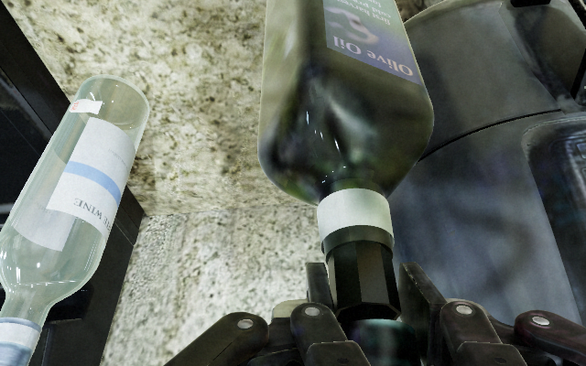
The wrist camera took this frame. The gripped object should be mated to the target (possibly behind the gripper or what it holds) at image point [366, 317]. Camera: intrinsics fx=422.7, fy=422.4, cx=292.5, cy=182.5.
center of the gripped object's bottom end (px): (369,336)
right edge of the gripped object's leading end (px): (415,333)
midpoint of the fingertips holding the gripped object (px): (360,284)
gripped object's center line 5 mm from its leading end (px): (371,350)
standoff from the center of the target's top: 9.4 mm
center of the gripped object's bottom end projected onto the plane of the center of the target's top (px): (366,310)
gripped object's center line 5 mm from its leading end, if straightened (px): (371,350)

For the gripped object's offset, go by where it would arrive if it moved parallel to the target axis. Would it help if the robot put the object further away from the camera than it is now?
Yes

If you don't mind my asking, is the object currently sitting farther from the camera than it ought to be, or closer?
closer

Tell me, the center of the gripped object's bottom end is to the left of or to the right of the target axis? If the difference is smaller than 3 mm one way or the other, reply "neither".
neither

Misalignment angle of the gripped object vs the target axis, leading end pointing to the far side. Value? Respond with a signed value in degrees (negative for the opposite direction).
-1
